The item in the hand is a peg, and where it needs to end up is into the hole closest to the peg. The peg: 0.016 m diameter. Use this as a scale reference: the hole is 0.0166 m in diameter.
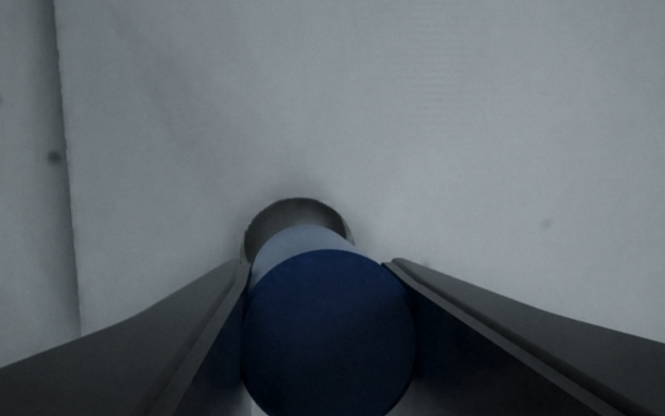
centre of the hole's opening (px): (298, 254)
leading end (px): (306, 279)
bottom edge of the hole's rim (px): (298, 311)
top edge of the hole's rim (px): (297, 197)
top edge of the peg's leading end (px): (306, 224)
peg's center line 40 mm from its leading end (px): (322, 324)
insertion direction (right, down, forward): [-0.08, -0.03, 1.00]

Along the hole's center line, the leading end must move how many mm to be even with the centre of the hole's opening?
Can't tell exactly from nearly end-on: about 0 to 10 mm. A look from the side would help.
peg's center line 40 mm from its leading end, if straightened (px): (322, 350)

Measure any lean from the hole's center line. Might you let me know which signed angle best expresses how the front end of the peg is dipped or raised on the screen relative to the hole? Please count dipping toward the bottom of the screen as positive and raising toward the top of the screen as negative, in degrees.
+3°

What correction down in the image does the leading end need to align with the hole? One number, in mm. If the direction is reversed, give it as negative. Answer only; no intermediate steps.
-3.2

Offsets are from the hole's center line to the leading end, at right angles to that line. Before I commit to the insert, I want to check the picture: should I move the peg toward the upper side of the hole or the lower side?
Move it toward the upper side in the picture.
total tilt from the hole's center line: 3 degrees
